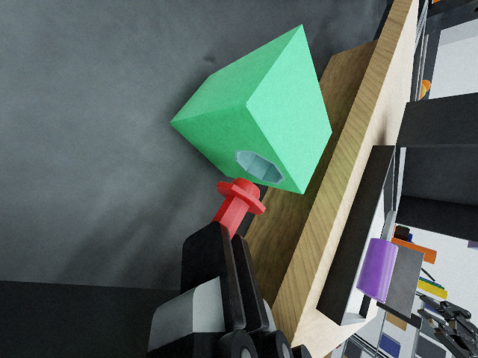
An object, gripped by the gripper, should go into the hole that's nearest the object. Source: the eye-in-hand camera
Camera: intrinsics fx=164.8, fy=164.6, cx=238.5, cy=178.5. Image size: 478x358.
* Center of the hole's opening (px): (257, 168)
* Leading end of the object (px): (247, 185)
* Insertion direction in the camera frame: [0.50, -0.82, 0.28]
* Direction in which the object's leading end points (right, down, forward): [0.49, -0.80, 0.34]
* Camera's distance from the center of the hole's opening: 10.1 cm
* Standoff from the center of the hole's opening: 13.5 mm
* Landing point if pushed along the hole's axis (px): (258, 166)
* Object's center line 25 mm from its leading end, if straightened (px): (224, 224)

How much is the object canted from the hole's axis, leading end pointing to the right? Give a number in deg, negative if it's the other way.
0

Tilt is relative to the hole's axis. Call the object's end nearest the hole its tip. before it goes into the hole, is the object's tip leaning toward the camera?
no

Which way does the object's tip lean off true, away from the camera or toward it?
Away
